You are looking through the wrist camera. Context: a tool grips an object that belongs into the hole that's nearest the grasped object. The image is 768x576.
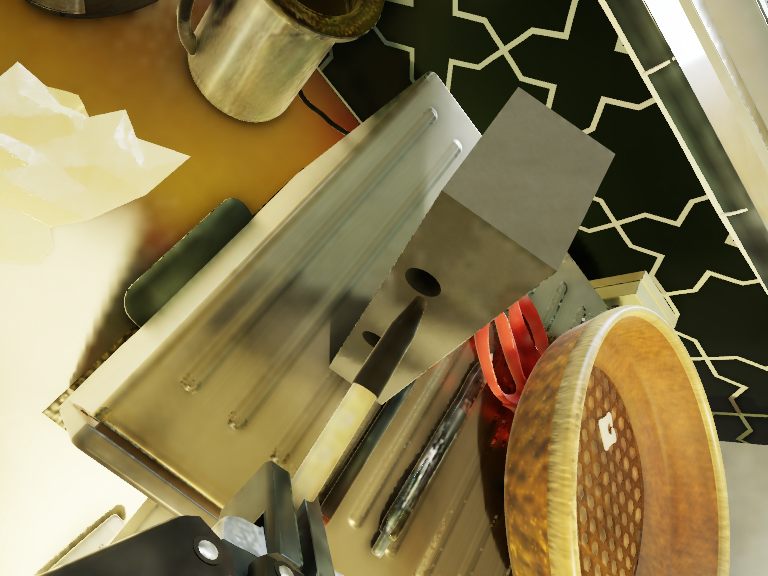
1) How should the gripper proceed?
Swing the object's tail end 8 degrees nearer to the camera, pivoting on its leading end. Shift the object 3 mm to the left. Then push it straight in.

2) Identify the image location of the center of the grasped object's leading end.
(421, 299)

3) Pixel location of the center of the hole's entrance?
(422, 282)

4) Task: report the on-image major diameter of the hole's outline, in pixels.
41

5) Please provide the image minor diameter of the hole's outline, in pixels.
22

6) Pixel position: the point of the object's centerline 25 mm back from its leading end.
(380, 365)

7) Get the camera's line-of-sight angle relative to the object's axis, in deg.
67

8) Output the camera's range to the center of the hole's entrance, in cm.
16.0 cm

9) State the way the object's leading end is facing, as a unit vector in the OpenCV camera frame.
[0.52, -0.77, 0.37]

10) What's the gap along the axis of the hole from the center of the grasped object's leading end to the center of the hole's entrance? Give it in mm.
5 mm

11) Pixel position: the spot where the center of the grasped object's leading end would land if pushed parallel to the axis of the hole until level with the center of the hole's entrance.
(429, 287)

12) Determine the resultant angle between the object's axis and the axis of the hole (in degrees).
8
